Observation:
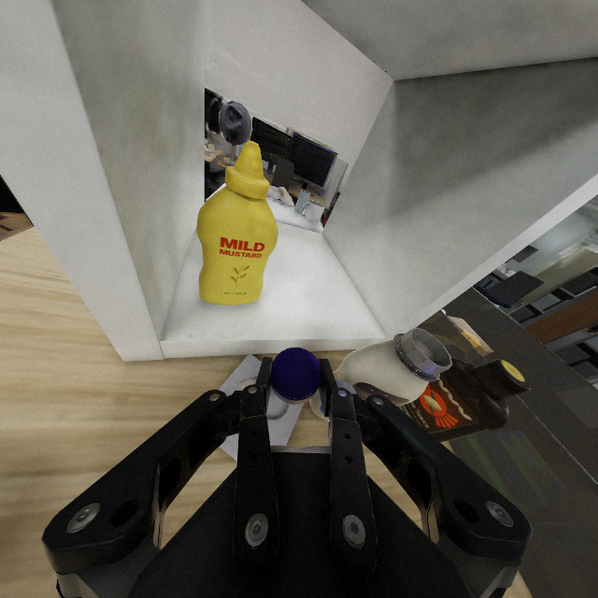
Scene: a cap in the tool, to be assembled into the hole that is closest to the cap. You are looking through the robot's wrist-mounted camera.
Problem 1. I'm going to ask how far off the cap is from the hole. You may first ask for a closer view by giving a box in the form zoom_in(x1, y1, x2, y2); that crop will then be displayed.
zoom_in(200, 320, 340, 460)
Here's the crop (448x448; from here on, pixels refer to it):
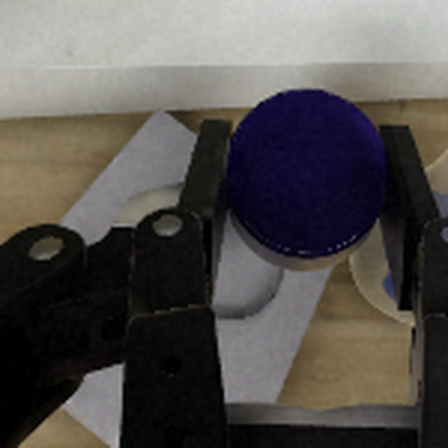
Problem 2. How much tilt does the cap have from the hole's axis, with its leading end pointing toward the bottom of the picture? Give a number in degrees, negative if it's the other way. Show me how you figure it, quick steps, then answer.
Leading end at (304,182)
10 mm back along its center line: (306,169)
If it were straight, that would be at (317,166)
The difference has a component of 4.1 px toward the bottom of the picture
At about 4.05 px/mm, that's 4.1 / 4.05 = 1.0 mm
Its tail end leans asin(1.0 / 10) = 6° that way, so its leading end points toward the top of the picture
So: -6
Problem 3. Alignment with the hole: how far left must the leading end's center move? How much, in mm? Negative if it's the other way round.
-2.2
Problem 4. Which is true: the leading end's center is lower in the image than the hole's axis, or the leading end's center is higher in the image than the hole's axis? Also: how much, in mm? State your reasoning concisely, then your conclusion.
Leading end at (304,182), hole at (232,253)
Gap along the axis ≈ 84.3 mm
Pushed straight in, it lands at (224,275)
Its miss has a component of 22.7 px toward the bottom of the picture
Scale that way ≈ 3.12 px/mm
Offset = 22.7 / 3.12 = 7.3 mm
So: 7.3 mm lower
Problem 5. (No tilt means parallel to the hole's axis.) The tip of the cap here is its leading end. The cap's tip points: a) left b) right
b
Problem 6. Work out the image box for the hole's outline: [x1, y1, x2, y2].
[175, 195, 286, 320]
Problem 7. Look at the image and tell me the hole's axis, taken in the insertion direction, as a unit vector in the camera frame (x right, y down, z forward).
[-0.35, 0.68, 0.65]
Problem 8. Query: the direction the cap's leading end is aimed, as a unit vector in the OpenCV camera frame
[-0.07, 0.65, 0.76]
